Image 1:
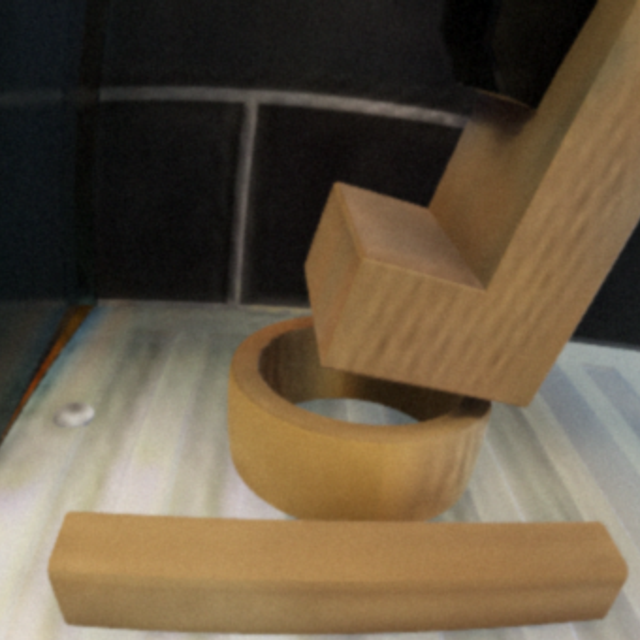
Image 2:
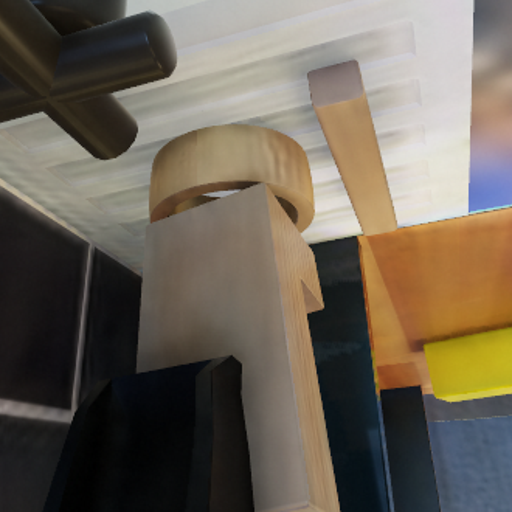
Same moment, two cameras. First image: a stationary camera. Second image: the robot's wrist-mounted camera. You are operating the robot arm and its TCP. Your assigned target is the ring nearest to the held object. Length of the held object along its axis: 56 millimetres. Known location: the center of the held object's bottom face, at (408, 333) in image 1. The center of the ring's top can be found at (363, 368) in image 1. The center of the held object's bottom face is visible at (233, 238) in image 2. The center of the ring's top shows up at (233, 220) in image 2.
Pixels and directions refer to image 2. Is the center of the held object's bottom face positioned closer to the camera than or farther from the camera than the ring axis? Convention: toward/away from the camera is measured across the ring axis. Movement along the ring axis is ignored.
closer

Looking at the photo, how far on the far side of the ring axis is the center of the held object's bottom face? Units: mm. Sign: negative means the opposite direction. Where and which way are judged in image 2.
-5.7

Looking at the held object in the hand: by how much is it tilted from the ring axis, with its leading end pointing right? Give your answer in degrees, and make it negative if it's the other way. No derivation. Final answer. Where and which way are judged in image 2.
-1
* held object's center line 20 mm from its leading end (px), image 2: (240, 321)
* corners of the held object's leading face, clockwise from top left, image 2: (144, 223), (264, 180), (313, 252), (208, 286)

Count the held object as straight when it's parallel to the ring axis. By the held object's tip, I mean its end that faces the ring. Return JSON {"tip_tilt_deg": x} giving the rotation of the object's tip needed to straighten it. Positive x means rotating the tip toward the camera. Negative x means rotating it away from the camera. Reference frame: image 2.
{"tip_tilt_deg": 12}

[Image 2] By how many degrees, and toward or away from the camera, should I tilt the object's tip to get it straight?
12 degrees, toward the camera.
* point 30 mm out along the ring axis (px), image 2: (238, 349)
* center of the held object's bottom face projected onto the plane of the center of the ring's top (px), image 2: (232, 210)
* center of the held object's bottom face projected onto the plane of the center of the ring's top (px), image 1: (400, 376)
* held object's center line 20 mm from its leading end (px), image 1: (466, 208)
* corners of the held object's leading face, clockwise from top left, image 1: (302, 267), (468, 309), (528, 410), (319, 369)
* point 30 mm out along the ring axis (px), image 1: (397, 169)
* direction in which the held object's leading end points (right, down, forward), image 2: [-0.09, -0.69, 0.72]
